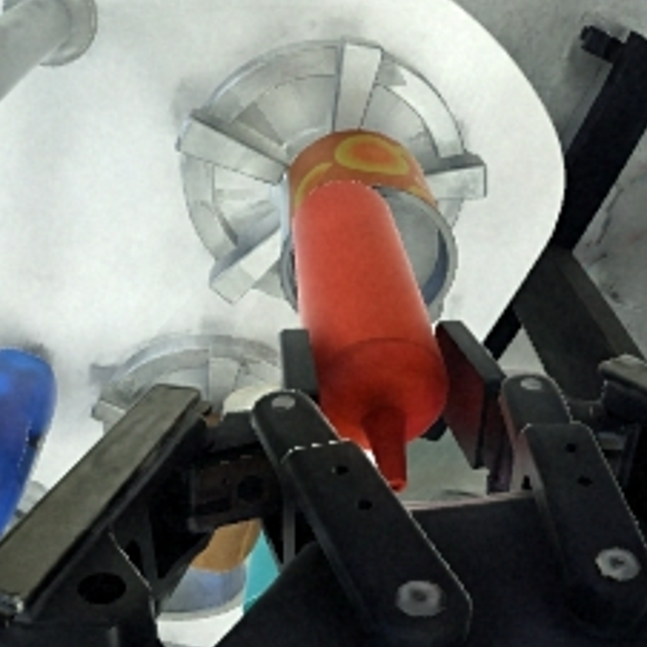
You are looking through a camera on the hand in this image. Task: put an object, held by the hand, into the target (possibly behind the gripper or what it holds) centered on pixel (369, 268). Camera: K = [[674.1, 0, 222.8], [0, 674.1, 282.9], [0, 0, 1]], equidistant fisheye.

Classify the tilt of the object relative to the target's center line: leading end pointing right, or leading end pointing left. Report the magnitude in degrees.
0°
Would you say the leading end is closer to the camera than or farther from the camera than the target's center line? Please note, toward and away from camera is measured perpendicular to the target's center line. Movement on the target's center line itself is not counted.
Closer
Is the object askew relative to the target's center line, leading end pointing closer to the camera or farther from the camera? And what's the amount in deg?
0°
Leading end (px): (341, 224)
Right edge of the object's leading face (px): (390, 212)
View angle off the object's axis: 30°
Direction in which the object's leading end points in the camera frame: [0.04, -0.56, 0.83]
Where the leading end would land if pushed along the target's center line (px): (340, 219)
